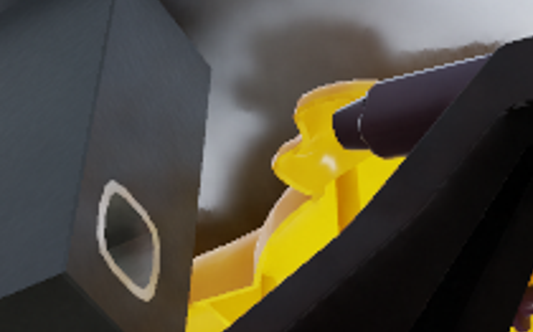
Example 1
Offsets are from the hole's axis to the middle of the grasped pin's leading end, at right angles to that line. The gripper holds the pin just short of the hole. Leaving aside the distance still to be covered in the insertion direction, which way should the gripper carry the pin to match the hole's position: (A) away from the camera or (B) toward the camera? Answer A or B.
A

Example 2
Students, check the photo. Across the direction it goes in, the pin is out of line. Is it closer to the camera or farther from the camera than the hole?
Closer

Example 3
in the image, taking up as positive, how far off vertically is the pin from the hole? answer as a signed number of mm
+2.5 mm

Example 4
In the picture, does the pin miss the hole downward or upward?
It misses upward in the picture.

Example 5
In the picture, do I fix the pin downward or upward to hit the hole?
Fix it downward in the picture.

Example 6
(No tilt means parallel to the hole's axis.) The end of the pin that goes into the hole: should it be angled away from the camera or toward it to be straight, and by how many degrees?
Toward the camera, 11°

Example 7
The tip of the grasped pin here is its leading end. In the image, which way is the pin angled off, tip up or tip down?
Tip up

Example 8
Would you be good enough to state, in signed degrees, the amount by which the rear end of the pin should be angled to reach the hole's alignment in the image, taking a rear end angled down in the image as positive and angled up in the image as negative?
-8°
